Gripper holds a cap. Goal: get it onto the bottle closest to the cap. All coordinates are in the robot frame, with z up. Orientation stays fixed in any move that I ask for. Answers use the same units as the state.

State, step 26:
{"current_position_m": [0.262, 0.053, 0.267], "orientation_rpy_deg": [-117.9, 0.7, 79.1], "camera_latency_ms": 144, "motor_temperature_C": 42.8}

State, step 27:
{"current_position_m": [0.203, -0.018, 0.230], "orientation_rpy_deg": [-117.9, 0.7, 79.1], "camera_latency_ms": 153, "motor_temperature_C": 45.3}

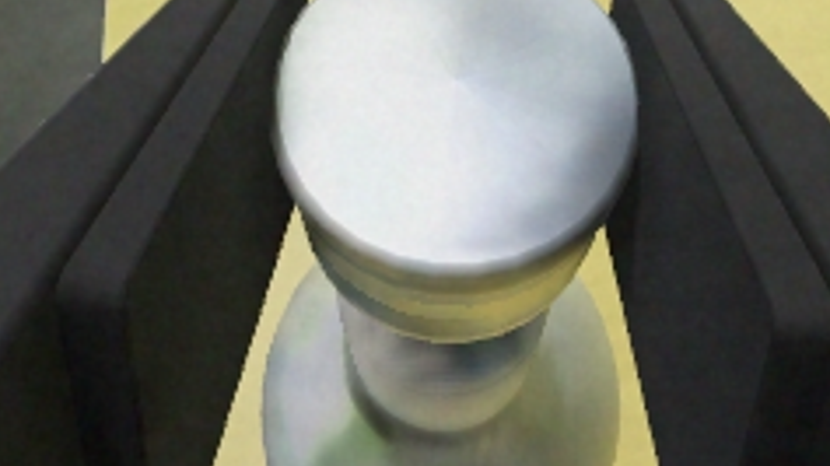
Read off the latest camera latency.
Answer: 153 ms
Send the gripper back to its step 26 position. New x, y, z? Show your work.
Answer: Now at [0.203, -0.018, 0.230]
Move by [0.059, 0.071, 0.037]
x: 0.203 + 0.059 = 0.262
y: -0.018 + 0.071 = 0.053
z: 0.230 + 0.037 = 0.267
Final answer: [0.262, 0.053, 0.267]
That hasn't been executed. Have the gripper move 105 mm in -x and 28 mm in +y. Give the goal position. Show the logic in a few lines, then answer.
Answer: Now at [0.203, -0.018, 0.230]
Move by [-0.105, 0.028, 0.000]
x: 0.203 - 0.105 = 0.098
y: -0.018 + 0.028 = 0.010
z: 0.230 + 0.000 = 0.230
Final answer: [0.098, 0.010, 0.230]
